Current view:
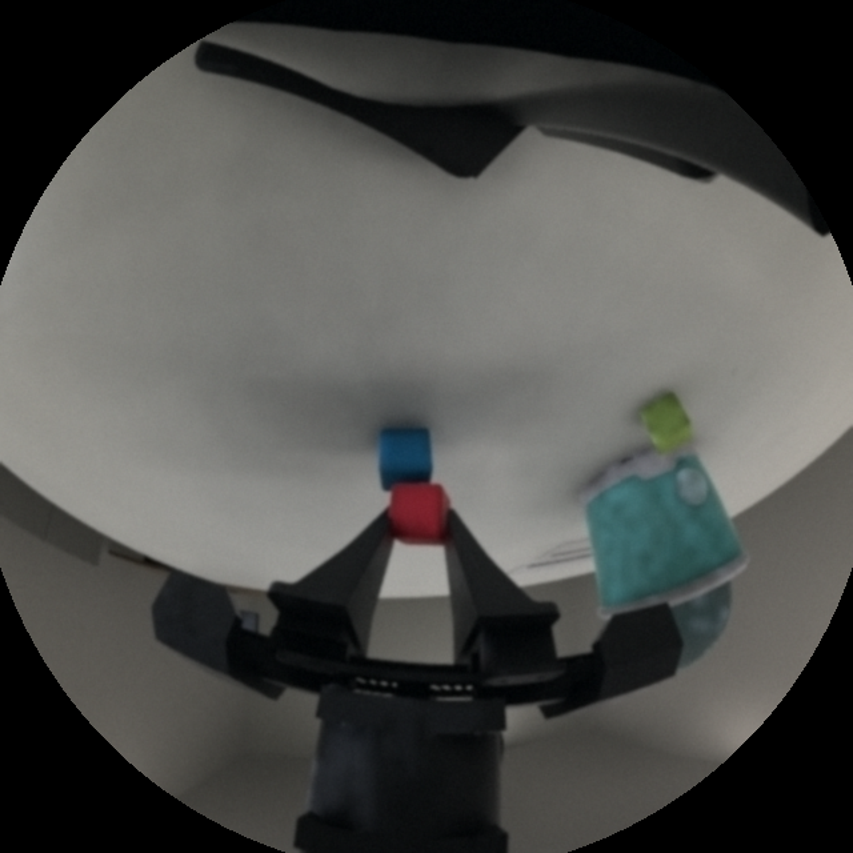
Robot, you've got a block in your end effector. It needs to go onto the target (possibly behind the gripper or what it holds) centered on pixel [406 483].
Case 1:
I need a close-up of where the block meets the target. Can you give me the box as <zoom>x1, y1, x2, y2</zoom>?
<zoom>360, 440, 530, 610</zoom>
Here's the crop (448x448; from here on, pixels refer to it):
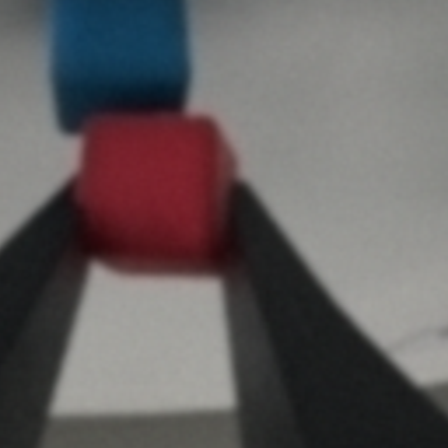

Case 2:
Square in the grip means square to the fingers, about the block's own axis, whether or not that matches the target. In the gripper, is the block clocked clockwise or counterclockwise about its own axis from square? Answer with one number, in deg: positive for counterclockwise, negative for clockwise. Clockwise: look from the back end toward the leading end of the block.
15
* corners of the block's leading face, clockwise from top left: [82, 112], [214, 109], [240, 153], [124, 154]
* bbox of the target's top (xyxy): [51, 82, 191, 139]

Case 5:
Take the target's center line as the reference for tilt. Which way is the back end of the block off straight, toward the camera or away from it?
Away from the camera, by 5°.
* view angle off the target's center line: 65°

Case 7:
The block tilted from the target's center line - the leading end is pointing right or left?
right
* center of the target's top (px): [121, 113]

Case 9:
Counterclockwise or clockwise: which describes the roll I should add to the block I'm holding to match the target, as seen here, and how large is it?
Clockwise, 18°.

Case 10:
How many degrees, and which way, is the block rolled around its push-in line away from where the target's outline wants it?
18° counterclockwise.
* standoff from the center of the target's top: 4.8 mm
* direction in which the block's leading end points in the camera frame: [0.07, -0.86, 0.50]
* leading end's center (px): [165, 134]
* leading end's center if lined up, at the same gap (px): [122, 135]
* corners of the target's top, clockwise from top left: [51, 85], [191, 82], [181, 136], [59, 139]
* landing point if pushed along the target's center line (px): [164, 112]
